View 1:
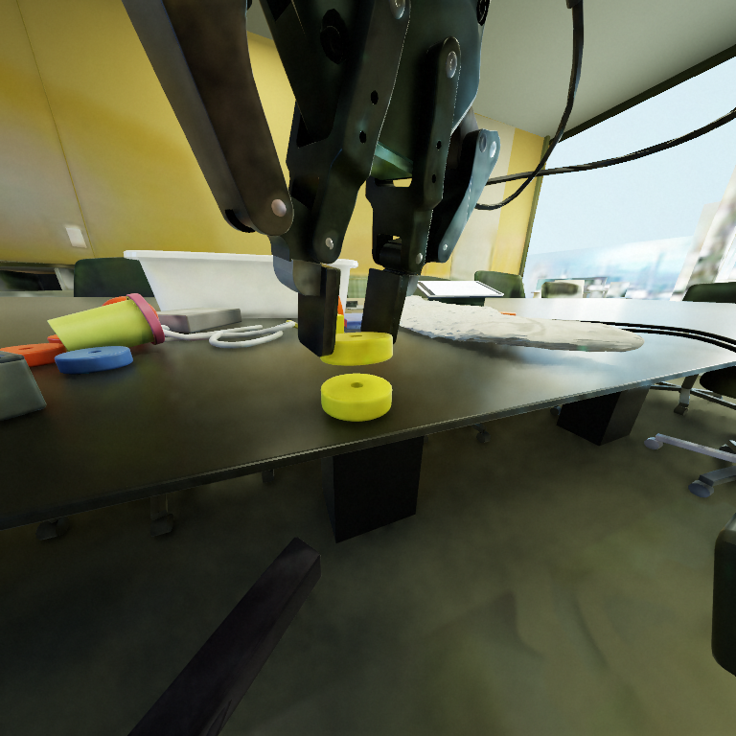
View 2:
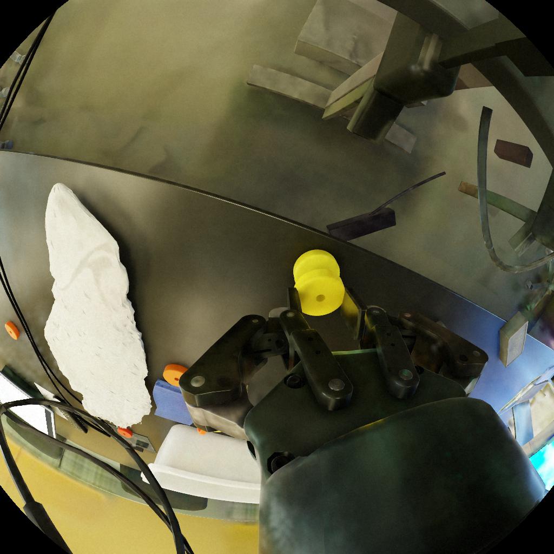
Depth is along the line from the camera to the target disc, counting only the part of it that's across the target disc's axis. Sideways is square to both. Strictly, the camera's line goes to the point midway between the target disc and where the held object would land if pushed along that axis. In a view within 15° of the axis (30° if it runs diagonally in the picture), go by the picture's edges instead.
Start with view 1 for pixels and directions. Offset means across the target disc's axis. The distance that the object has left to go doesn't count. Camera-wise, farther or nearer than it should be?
Farther
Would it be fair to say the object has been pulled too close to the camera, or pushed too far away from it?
pushed
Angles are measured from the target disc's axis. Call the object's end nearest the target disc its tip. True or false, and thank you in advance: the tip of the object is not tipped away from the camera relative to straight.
True
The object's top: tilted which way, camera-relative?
Away from the camera.
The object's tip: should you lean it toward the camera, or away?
away
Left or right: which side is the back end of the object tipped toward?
Left
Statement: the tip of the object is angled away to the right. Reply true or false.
true
